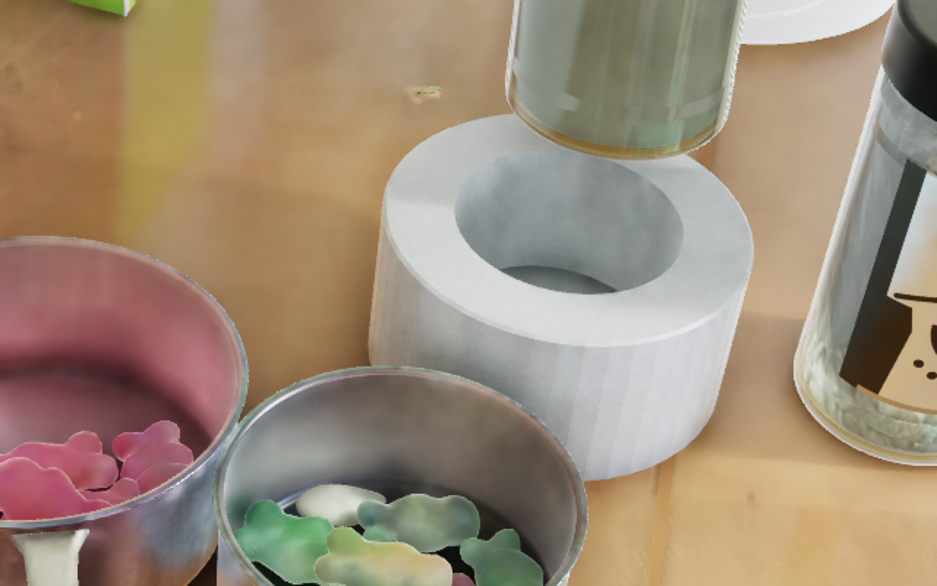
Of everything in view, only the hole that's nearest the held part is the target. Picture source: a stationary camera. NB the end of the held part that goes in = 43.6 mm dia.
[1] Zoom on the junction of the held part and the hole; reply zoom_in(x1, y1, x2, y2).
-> zoom_in(370, 0, 870, 500)
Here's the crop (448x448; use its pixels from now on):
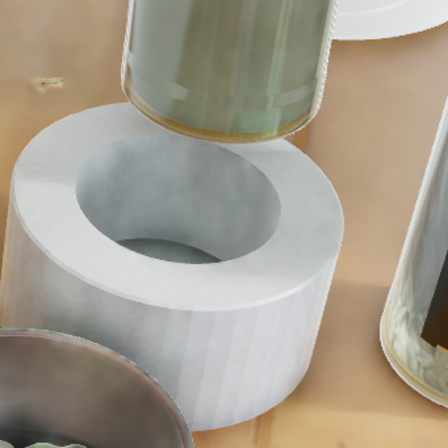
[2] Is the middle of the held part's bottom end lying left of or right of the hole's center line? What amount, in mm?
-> right, 4.7 mm
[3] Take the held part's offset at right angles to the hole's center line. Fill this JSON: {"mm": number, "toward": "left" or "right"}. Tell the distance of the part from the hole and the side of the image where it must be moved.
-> {"mm": 4.7, "toward": "left"}
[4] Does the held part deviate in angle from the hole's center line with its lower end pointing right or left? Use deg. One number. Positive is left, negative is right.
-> -3
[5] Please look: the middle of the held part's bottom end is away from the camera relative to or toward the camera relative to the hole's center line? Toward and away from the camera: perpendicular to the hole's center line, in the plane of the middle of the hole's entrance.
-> away
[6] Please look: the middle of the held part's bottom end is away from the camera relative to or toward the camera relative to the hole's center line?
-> away
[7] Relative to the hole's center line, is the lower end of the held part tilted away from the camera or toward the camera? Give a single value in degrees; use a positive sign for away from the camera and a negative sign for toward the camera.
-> -3
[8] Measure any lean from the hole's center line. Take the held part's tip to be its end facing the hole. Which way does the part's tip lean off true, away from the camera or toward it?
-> Toward
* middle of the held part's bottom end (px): (219, 94)
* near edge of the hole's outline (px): (165, 261)
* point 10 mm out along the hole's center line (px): (185, 159)
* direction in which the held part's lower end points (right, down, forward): [-0.08, 0.80, 0.60]
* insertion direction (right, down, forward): [-0.11, 0.76, 0.64]
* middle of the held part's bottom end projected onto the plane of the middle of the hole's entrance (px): (210, 144)
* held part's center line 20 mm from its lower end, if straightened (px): (235, 15)
